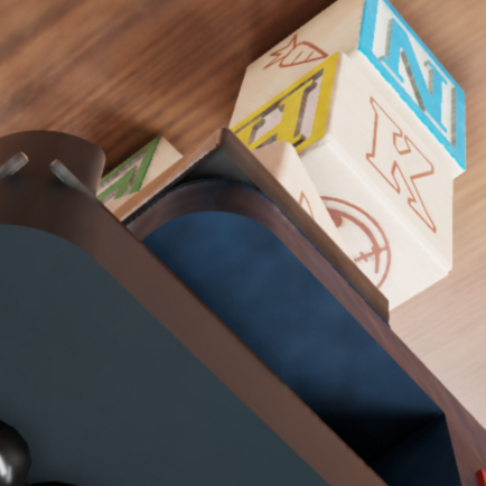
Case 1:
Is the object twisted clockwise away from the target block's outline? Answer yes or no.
Yes
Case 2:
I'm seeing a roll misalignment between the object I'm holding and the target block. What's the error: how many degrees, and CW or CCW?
15° CW
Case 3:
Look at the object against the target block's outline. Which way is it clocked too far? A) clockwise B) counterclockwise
A
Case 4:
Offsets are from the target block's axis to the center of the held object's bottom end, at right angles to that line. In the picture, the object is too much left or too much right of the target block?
Too much left
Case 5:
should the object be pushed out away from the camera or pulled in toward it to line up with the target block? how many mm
pushed out away from the camera, 2.3 mm
